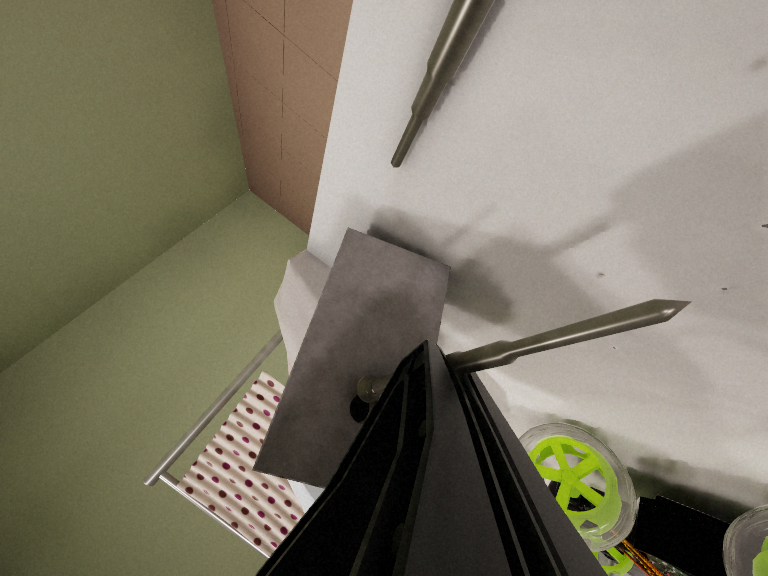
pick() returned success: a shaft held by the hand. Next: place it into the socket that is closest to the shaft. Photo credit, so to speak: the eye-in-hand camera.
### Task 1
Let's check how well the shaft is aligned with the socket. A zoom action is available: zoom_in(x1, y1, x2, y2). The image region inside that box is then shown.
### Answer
zoom_in(300, 350, 410, 460)
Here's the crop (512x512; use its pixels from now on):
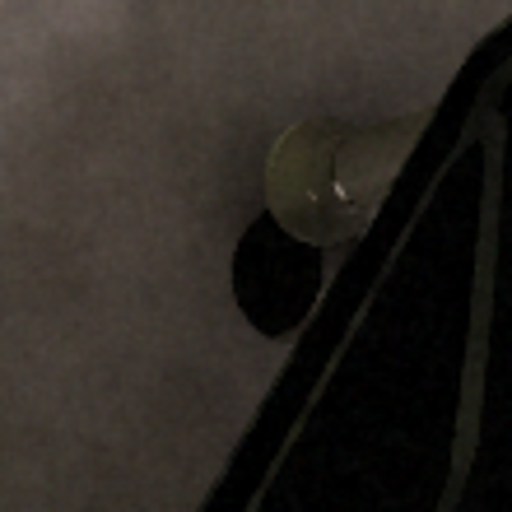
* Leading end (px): [317, 181]
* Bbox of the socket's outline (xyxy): [231, 201, 361, 344]
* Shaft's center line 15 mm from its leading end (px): [390, 161]
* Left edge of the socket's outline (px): [231, 271]
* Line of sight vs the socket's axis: 12 deg
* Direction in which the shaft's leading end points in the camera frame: [-0.42, 0.39, 0.82]
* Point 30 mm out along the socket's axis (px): [386, 269]

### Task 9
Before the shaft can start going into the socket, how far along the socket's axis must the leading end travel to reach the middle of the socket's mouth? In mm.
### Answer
Hard to tell when looking along the axis: roughly 0 to 13 mm. A look from the side would settle it.
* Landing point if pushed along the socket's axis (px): [304, 185]
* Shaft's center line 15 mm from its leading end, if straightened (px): [359, 168]
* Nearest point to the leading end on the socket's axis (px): [310, 271]

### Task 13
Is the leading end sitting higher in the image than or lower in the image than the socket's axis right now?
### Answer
Higher

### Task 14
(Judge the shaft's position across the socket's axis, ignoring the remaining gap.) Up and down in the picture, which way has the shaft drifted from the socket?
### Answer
Up

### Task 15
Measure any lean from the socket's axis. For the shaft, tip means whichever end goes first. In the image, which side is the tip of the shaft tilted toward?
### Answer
Left

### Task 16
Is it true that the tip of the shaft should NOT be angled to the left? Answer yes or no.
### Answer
yes
